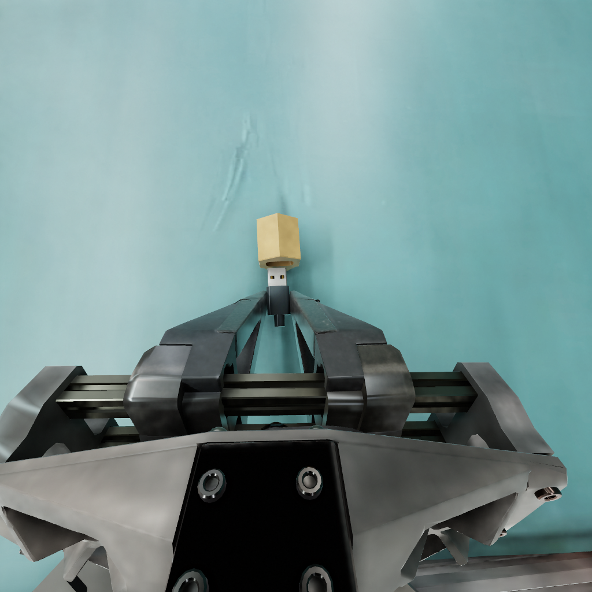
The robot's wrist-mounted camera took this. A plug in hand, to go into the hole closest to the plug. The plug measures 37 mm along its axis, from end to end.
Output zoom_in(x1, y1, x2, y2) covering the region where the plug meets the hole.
zoom_in(220, 220, 320, 320)
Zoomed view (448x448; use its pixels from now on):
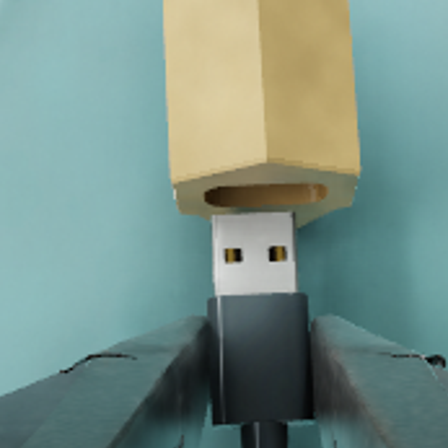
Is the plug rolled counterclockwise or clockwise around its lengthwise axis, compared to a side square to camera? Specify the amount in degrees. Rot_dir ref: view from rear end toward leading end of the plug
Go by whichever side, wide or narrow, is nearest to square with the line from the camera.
0 deg
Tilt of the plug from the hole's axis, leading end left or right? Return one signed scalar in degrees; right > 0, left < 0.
0
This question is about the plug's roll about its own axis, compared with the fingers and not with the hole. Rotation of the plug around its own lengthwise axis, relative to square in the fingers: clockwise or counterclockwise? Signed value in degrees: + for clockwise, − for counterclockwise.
1
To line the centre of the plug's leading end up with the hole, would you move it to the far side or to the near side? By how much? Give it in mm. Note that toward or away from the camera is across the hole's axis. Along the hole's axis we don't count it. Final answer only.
Near side, 5 mm
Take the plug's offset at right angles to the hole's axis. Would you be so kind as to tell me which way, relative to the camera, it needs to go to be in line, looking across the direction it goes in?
Toward the camera
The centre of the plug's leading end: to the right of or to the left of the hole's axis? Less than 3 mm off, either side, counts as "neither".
neither
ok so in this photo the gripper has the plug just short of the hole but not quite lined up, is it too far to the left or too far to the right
too far to the left
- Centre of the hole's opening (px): (266,195)
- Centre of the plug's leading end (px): (253,218)
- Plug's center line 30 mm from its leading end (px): (263,426)
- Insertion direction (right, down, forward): [-0.07, -0.98, 0.17]
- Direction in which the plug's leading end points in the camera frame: [-0.06, -0.98, 0.19]
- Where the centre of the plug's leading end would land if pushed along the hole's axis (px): (252,207)
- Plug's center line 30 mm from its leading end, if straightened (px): (264,426)
